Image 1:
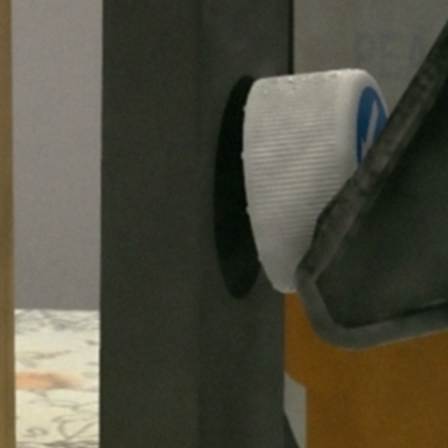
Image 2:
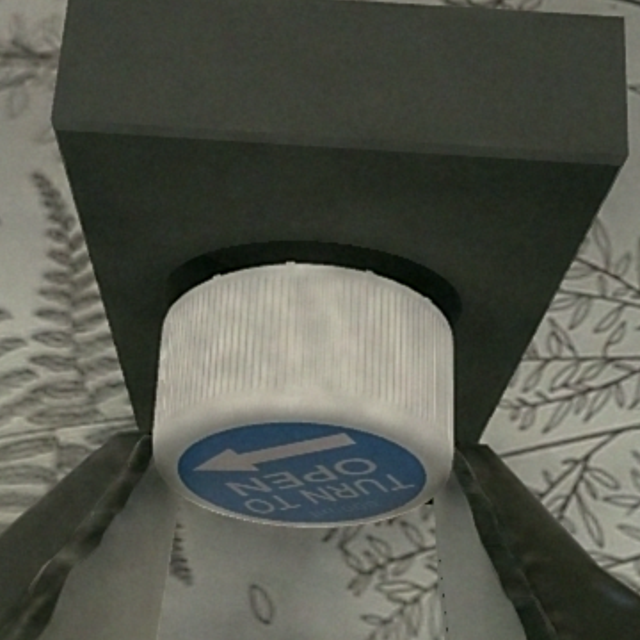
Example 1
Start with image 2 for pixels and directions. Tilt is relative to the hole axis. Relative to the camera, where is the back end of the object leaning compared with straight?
Toward the camera
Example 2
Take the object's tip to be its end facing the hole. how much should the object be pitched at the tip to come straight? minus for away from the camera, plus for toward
+8.2°
